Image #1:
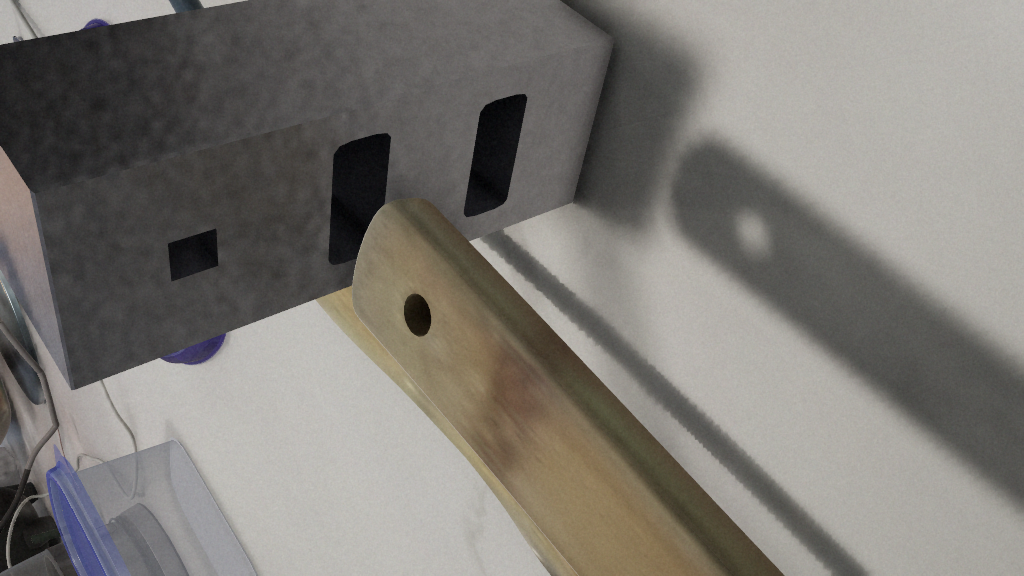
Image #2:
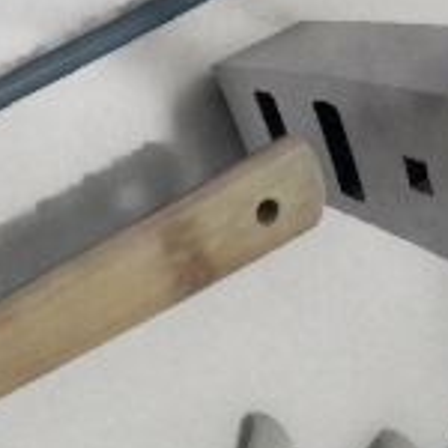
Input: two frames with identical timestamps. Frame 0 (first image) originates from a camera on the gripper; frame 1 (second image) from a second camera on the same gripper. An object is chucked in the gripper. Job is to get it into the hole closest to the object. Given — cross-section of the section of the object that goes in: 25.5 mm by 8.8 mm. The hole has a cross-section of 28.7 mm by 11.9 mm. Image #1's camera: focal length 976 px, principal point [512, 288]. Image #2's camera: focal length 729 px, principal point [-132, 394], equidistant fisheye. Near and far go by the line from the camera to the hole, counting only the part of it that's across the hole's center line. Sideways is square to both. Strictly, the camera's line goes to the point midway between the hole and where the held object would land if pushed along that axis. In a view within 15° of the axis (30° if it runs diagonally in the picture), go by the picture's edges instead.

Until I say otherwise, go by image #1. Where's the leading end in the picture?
[375, 244]
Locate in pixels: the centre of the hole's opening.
[358, 201]
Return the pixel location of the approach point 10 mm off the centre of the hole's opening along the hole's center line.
[388, 232]
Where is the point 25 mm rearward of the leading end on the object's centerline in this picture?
[456, 332]
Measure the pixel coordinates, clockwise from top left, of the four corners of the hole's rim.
[334, 145], [391, 129], [380, 250], [327, 268]
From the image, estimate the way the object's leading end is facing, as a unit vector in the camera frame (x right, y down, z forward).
[-0.61, -0.61, 0.51]
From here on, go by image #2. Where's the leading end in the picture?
[315, 171]
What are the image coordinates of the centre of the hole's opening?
[339, 151]
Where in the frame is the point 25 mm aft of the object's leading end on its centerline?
[240, 213]
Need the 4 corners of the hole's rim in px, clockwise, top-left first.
[310, 99], [336, 103], [367, 204], [342, 194]
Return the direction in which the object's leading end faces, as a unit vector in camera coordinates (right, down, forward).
[0.86, -0.47, -0.21]
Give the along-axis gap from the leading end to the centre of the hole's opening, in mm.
12 mm
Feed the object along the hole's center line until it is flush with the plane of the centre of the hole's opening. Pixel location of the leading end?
[347, 153]
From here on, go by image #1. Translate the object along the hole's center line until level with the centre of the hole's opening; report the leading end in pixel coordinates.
[341, 207]
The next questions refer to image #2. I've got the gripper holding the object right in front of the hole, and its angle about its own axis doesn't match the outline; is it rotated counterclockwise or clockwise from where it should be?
It's rotated 13° clockwise from where it should be.
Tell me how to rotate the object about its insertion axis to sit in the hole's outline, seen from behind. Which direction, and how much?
Counterclockwise, 13 degrees
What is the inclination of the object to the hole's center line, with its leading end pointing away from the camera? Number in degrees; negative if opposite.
1
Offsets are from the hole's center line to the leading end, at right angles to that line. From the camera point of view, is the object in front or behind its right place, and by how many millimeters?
In front, 3 mm
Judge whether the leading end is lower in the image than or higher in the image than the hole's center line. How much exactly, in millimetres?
Lower, 1 mm
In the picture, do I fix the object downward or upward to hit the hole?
Fix it upward in the picture.
